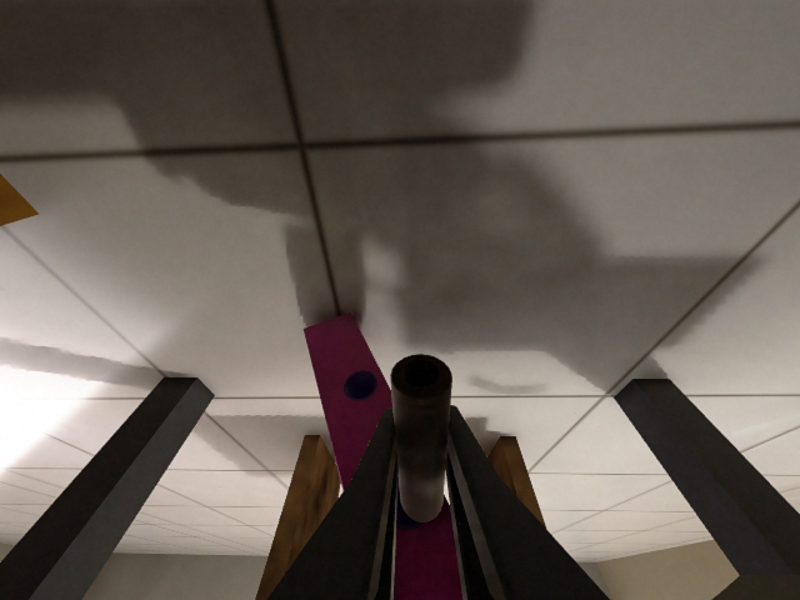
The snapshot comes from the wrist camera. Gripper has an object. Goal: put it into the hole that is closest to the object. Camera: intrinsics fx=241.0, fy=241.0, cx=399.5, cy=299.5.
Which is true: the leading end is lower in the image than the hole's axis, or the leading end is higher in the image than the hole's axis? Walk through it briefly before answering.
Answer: Leading end at (421, 496), hole at (406, 497)
Gap along the axis ≈ 8.1 mm
Pushed straight in, it lands at (421, 500)
Its miss has a component of 3.1 px down in the image
Scale that way ≈ 2.67 px/mm
Offset = 3.1 / 2.67 = 1.2 mm
So: Lower
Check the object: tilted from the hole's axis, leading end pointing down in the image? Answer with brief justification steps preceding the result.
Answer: Leading end at (421, 496)
50 mm back along its center line: (421, 424)
If it were straight, that would be at (423, 455)
The difference has a component of 32.2 px up in the image
At about 3.18 px/mm, that's 32.2 / 3.18 = 10.1 mm
Its back end leans asin(10.1 / 50) = 12° that way, so its leading end points down in the image
So: Yes
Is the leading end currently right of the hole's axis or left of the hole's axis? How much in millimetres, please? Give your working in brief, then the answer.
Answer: Leading end at (421, 496), hole at (406, 497)
Gap along the axis ≈ 8.1 mm
Pushed straight in, it lands at (421, 500)
Its miss has a component of 14.5 px right
Scale that way ≈ 2.1 px/mm
Offset = 14.5 / 2.1 = 6.9 mm
So: 6.9 mm right
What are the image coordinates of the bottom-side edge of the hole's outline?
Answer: (407, 526)
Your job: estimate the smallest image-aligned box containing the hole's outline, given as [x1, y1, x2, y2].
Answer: [385, 473, 427, 526]
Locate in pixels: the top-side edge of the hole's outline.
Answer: (406, 472)
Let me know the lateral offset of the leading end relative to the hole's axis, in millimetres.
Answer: 7.0
